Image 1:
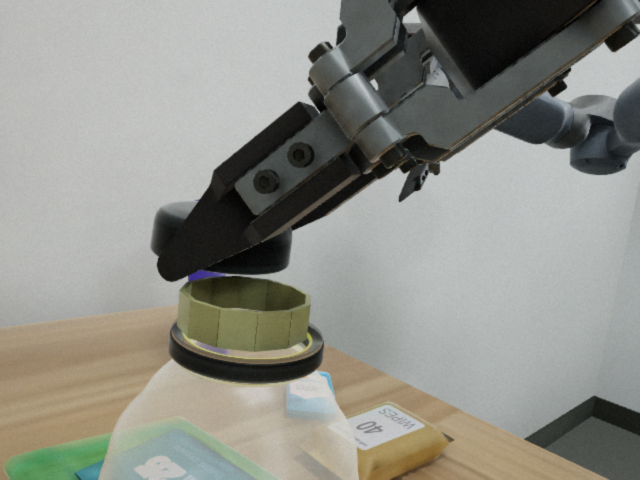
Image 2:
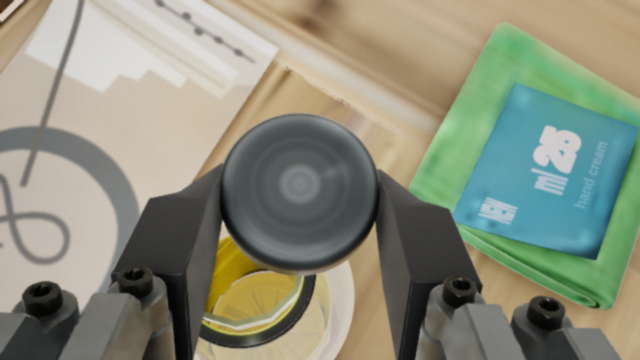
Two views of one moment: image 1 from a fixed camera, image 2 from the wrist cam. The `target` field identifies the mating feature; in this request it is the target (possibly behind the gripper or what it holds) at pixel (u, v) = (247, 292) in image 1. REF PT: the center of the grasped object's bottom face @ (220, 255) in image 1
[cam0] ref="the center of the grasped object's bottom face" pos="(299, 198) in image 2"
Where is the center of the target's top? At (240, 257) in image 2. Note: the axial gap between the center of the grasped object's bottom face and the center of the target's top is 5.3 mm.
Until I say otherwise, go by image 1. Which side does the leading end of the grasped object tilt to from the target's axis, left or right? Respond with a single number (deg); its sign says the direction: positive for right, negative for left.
-2
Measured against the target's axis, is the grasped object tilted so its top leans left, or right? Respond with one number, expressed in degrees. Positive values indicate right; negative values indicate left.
2
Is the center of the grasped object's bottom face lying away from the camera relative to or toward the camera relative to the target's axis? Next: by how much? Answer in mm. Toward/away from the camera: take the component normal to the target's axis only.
Away, 19.5 mm
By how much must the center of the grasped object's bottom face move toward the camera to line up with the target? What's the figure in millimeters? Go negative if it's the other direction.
19.5
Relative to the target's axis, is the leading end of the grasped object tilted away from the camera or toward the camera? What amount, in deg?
Away, 1°
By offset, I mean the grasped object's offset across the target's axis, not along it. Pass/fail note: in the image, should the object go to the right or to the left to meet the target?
To the right
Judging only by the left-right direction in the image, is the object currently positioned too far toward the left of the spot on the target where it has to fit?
Yes
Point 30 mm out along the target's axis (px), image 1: (258, 181)
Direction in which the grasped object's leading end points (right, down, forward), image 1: [-0.16, 0.97, 0.18]
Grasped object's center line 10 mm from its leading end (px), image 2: (299, 187)
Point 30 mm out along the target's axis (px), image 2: (229, 227)
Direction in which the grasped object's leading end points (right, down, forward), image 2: [-0.05, 0.29, 0.96]
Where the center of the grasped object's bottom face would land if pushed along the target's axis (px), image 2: (299, 204)
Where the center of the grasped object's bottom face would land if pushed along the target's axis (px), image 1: (219, 272)
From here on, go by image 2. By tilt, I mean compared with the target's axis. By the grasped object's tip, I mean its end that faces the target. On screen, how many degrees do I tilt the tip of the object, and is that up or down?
3°, down
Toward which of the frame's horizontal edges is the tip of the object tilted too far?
Toward the top edge
